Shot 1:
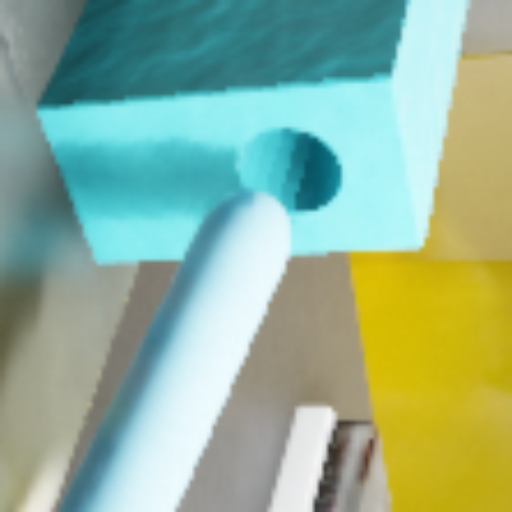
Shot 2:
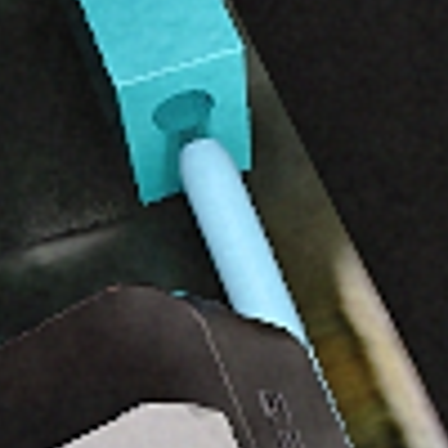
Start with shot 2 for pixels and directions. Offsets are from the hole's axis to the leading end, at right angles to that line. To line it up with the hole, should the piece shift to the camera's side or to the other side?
the camera's side

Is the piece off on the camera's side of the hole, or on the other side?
the other side

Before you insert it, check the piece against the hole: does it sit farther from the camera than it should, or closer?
Farther

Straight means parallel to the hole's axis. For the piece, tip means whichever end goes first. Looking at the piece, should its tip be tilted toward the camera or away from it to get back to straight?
away

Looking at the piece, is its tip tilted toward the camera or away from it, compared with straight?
toward
